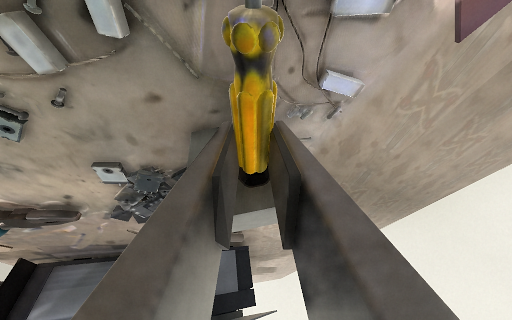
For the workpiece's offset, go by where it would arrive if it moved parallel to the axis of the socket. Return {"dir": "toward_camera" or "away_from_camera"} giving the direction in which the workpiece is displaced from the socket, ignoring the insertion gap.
{"dir": "away_from_camera"}
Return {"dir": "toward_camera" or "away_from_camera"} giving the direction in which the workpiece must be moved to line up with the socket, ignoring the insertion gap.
{"dir": "toward_camera"}
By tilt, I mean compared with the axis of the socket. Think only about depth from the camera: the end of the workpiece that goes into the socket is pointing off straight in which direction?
Away from the camera
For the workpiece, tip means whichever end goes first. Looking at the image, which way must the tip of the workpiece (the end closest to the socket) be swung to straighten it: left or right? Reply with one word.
right
